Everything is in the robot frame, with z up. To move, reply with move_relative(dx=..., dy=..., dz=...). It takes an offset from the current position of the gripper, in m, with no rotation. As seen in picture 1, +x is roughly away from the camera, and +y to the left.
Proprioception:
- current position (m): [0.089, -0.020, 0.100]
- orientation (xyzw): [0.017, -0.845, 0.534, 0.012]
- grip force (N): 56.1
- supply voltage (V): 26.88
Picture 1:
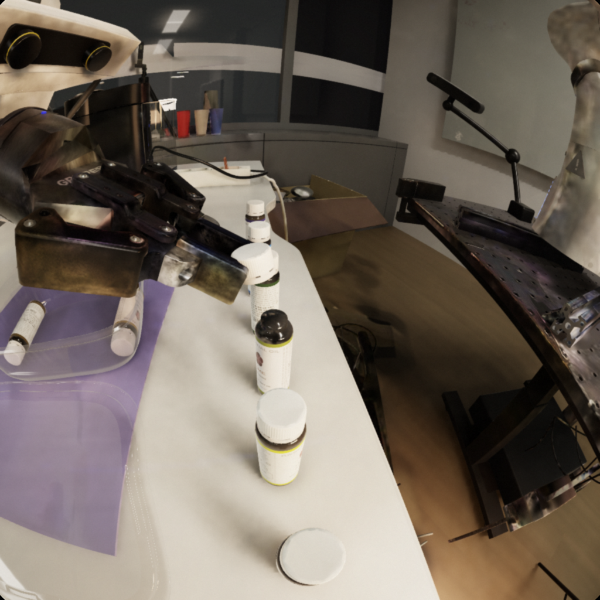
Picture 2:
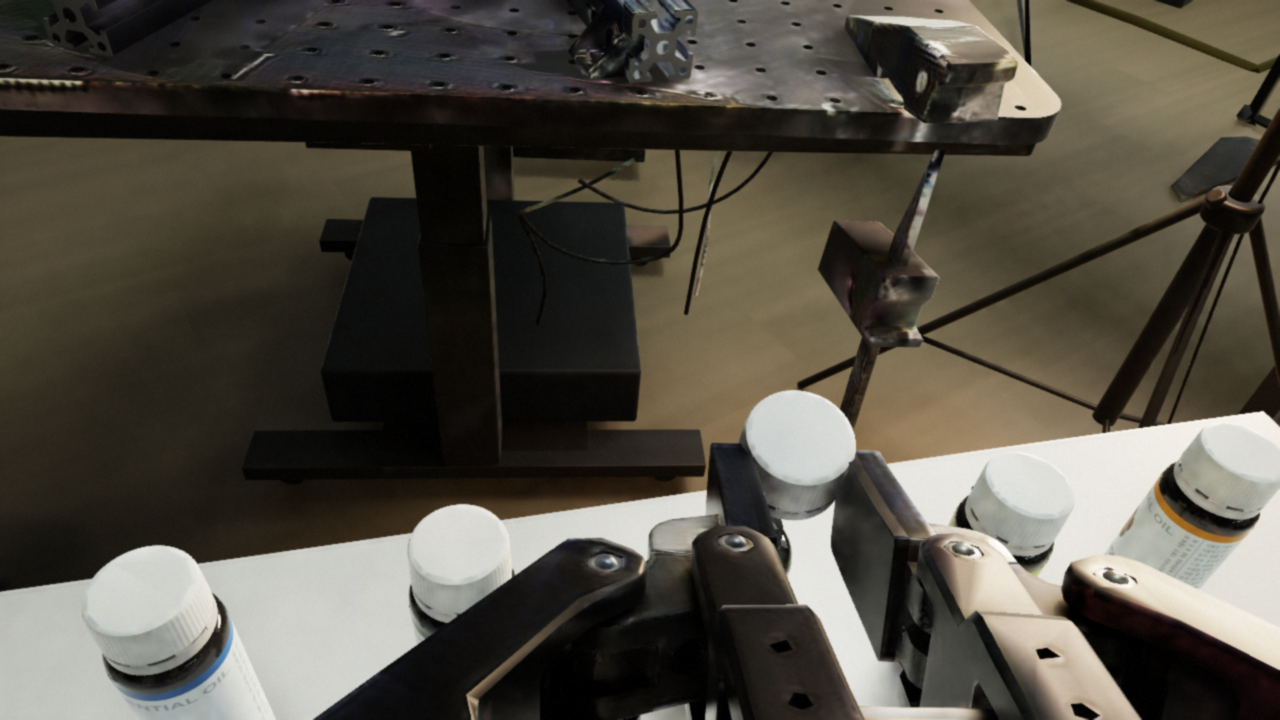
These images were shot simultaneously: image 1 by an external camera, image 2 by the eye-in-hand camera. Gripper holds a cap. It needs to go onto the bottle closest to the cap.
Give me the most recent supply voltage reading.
26.88 V
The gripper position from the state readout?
[0.089, -0.020, 0.100]
